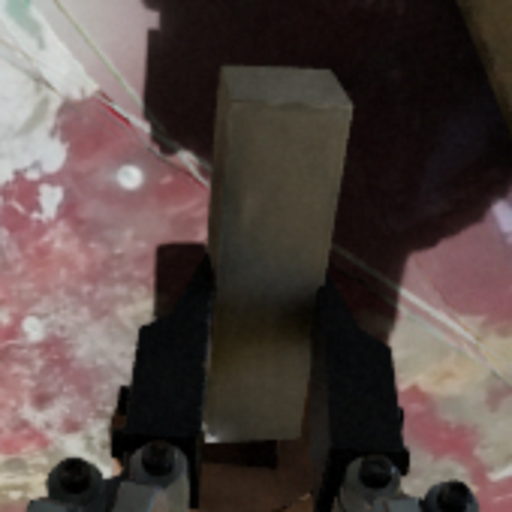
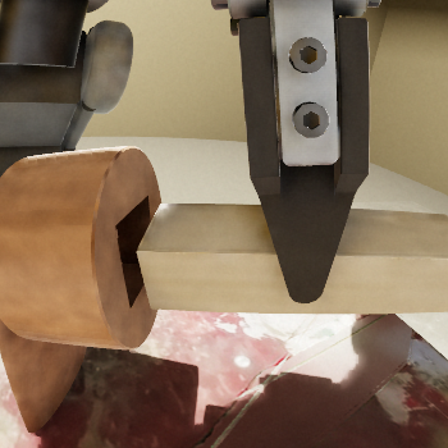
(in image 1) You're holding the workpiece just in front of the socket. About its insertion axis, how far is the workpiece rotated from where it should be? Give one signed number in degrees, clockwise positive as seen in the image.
-12°

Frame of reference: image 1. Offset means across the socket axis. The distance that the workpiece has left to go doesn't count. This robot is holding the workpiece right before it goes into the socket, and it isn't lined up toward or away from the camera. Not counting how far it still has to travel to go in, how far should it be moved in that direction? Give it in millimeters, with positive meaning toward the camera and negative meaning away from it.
-0.6 mm

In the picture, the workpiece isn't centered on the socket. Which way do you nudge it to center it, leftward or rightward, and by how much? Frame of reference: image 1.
Leftward, 5.2 mm

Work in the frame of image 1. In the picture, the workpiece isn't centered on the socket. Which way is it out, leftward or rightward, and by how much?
Rightward, 5.2 mm

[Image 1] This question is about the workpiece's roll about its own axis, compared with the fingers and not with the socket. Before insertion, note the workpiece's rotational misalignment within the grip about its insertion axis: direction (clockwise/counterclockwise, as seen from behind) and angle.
Counterclockwise, 9°
